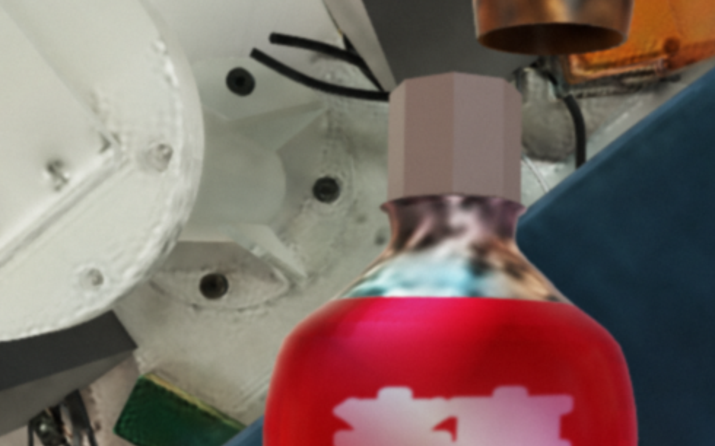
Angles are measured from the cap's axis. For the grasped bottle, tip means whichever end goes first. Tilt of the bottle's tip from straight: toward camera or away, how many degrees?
Away, 8°
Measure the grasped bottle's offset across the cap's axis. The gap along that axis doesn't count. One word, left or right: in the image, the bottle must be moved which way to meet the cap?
right
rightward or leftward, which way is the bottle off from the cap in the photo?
leftward
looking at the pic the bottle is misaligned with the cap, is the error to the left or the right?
to the left
